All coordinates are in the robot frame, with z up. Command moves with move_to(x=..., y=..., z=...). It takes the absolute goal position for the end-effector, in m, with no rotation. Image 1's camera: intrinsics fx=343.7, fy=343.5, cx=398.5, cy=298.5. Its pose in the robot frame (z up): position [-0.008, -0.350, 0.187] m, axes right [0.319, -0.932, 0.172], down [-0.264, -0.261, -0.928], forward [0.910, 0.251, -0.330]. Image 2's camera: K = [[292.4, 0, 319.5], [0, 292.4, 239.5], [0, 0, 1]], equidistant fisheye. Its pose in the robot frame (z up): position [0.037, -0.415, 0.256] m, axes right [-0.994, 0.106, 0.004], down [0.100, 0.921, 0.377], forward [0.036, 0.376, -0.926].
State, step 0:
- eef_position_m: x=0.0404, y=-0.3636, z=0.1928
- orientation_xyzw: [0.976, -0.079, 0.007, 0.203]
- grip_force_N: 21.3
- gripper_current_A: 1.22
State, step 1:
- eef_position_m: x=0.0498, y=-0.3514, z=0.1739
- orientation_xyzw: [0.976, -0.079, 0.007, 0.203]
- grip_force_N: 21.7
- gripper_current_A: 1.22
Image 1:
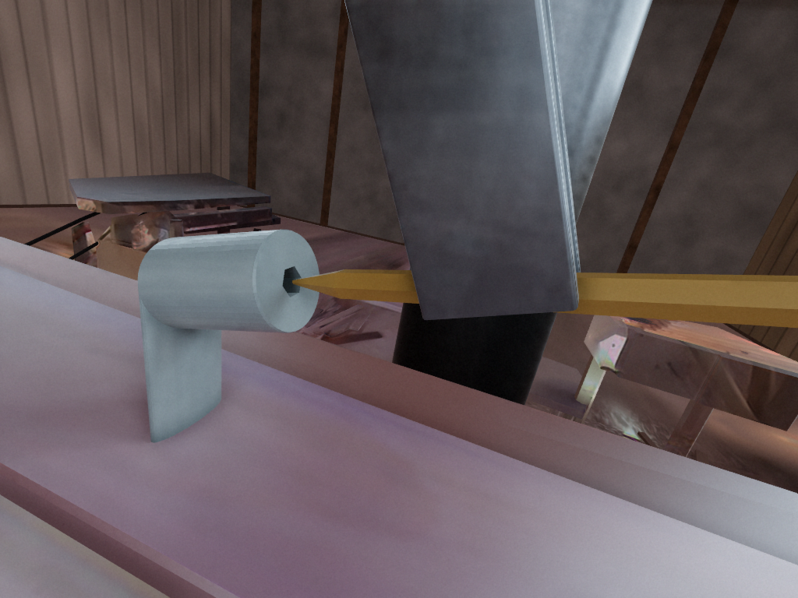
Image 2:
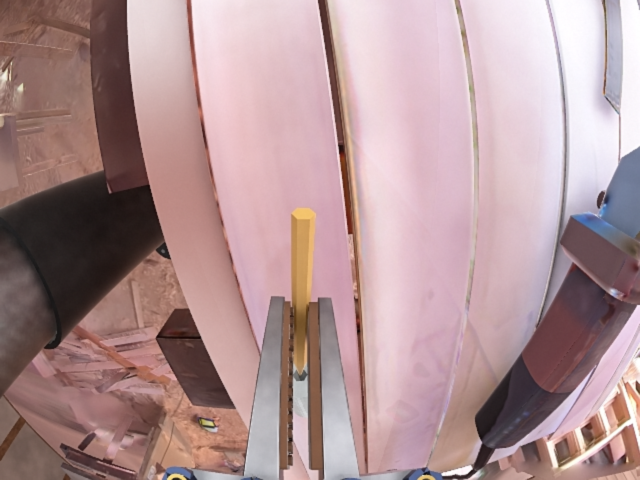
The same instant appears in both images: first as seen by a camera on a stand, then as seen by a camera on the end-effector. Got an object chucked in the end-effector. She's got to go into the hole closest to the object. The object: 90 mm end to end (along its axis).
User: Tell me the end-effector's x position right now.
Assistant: 0.0498 m

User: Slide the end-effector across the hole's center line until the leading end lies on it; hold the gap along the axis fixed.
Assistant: move_to(x=0.0499, y=-0.3514, z=0.1740)

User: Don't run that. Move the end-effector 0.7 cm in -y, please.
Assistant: move_to(x=0.0498, y=-0.3584, z=0.1739)

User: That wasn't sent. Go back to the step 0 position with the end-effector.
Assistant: move_to(x=0.0404, y=-0.3636, z=0.1928)
